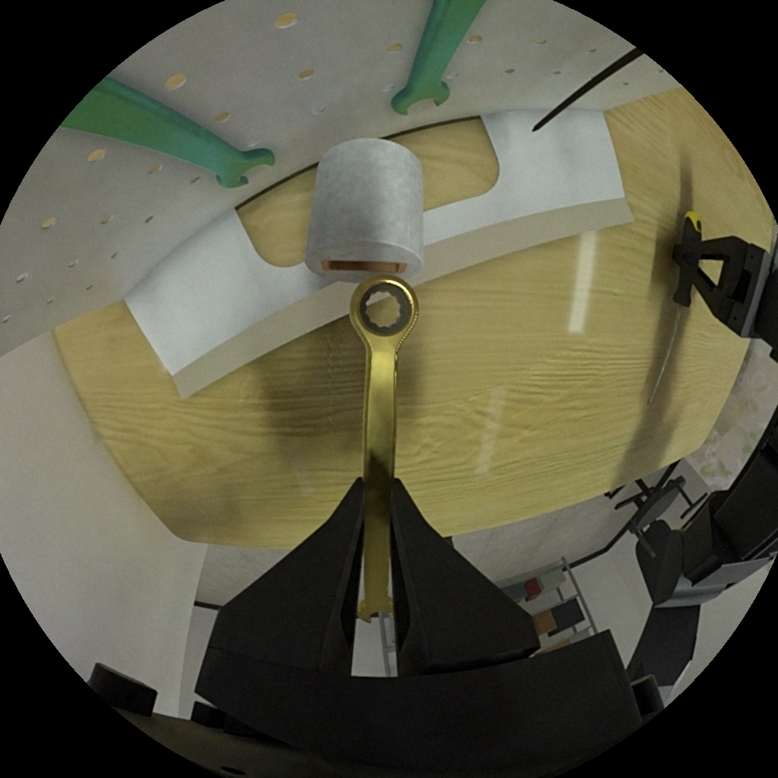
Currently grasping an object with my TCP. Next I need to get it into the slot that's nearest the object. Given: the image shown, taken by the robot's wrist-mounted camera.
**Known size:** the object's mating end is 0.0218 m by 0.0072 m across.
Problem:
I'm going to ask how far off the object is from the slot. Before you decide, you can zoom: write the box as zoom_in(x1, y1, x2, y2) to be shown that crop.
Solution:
zoom_in(270, 210, 570, 510)
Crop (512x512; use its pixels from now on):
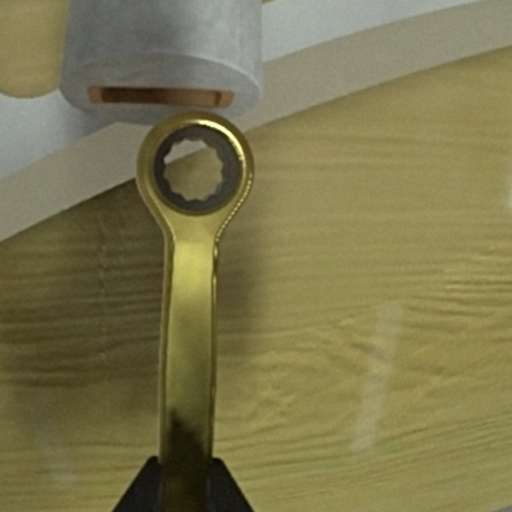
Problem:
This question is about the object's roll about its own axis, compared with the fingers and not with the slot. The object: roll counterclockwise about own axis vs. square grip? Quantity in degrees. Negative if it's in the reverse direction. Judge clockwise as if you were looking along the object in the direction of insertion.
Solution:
-7.4
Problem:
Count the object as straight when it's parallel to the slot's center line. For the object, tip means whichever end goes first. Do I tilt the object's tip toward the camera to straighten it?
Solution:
No.
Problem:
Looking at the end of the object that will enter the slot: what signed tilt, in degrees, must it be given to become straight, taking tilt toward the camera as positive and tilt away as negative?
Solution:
-9.2°
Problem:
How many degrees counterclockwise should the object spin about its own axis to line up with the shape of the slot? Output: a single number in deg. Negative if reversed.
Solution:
3.4
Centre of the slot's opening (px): (160, 96)
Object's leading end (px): (196, 111)
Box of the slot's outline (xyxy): [97, 87, 223, 106]
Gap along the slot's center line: 3.0 mm
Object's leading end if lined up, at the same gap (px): (159, 111)
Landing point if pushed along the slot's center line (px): (197, 96)
